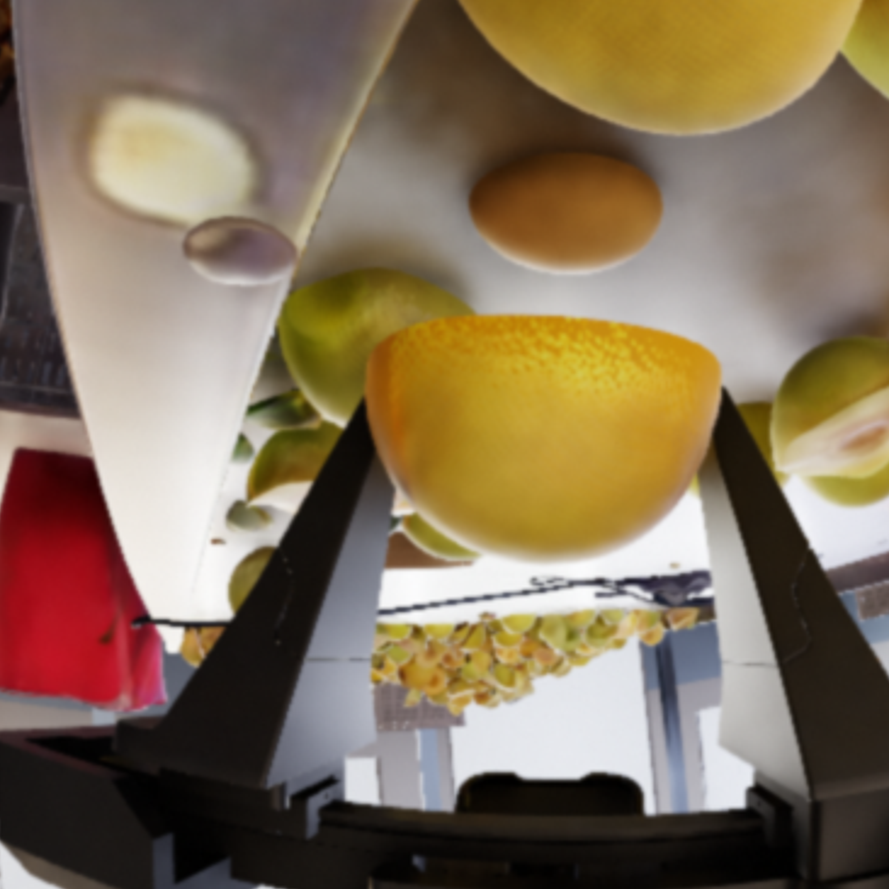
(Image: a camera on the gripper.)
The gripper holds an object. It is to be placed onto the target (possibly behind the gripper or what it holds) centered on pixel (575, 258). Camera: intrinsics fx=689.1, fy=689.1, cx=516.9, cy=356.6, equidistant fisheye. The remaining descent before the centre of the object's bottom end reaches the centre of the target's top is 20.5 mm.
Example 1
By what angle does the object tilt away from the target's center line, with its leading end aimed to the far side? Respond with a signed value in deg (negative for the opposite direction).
0

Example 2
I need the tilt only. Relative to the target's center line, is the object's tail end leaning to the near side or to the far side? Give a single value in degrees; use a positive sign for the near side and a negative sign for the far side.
0

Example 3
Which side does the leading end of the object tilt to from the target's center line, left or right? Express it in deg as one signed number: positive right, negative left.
7

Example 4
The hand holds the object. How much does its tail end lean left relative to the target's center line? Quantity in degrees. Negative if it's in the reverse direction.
7

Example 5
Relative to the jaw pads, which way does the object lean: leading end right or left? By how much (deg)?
Right, 1°

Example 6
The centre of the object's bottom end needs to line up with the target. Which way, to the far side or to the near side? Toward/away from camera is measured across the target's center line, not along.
Near side

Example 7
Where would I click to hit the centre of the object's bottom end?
(545, 383)

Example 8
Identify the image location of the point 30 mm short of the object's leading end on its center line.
(541, 546)

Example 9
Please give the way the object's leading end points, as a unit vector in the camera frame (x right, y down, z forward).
[0.04, -0.91, 0.41]

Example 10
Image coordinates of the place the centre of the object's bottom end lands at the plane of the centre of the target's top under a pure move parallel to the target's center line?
(535, 288)
